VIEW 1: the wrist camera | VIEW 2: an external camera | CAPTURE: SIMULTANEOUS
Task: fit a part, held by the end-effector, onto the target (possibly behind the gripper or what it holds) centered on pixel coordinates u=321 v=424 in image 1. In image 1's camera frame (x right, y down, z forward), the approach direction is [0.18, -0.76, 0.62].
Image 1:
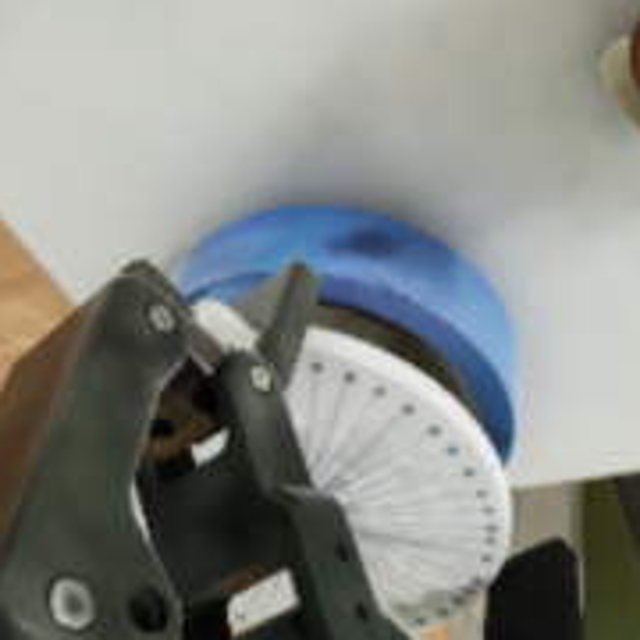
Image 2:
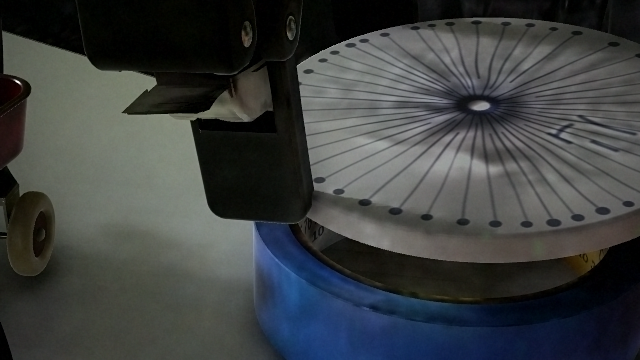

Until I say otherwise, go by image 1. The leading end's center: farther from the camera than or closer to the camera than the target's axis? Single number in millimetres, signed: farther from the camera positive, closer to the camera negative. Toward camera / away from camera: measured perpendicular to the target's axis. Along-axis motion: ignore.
5.2

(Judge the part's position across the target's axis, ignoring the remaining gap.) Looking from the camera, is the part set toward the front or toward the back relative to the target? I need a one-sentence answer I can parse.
It is set toward the back.

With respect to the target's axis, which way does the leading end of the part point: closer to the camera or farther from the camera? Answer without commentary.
farther

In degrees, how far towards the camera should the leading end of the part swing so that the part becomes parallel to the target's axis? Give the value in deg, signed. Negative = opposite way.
5.6

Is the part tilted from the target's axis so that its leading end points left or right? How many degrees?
right, 2.5°

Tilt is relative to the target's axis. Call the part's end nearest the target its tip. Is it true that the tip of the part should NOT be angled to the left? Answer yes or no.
no

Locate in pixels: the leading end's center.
(295, 494)

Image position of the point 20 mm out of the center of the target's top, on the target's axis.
(305, 485)

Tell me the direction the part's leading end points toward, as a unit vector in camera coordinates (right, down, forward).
[0.20, -0.69, 0.70]

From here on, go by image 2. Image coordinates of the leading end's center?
(483, 136)

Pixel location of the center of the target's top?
(453, 211)

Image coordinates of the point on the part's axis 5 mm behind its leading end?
(483, 117)

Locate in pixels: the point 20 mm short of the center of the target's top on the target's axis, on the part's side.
(459, 135)

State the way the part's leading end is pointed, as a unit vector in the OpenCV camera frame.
[0.06, 0.85, 0.52]

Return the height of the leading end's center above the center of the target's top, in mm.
19.7 mm

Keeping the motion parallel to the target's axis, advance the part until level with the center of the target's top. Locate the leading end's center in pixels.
(476, 211)

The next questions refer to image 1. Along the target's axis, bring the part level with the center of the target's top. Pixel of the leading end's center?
(310, 435)
